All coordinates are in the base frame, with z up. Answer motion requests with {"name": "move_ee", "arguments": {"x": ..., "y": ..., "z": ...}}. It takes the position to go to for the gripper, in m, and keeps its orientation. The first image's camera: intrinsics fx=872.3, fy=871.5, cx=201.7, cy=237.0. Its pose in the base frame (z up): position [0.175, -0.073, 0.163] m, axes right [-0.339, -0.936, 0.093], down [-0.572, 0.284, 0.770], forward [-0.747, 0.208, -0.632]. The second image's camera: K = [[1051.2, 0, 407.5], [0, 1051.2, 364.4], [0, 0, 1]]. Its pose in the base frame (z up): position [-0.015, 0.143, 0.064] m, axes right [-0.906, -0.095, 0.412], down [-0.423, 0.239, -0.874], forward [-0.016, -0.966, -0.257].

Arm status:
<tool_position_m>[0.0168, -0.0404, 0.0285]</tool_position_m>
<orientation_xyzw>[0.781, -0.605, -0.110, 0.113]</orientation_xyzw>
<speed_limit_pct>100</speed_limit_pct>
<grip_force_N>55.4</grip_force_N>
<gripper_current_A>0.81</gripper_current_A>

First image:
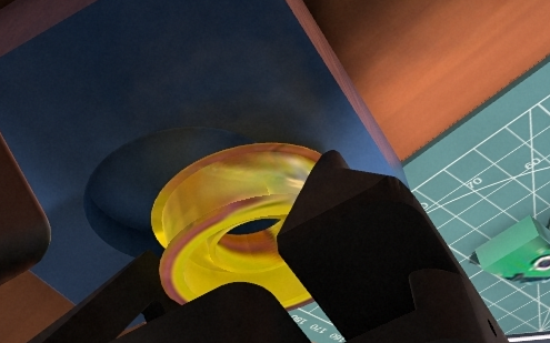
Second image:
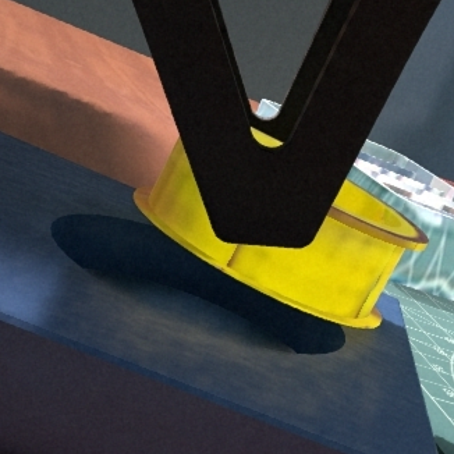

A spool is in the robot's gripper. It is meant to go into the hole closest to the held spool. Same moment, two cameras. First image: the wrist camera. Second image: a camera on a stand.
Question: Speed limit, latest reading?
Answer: 100%
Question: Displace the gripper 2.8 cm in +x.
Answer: {"name": "move_ee", "arguments": {"x": 0.0448, "y": -0.0404, "z": 0.0285}}
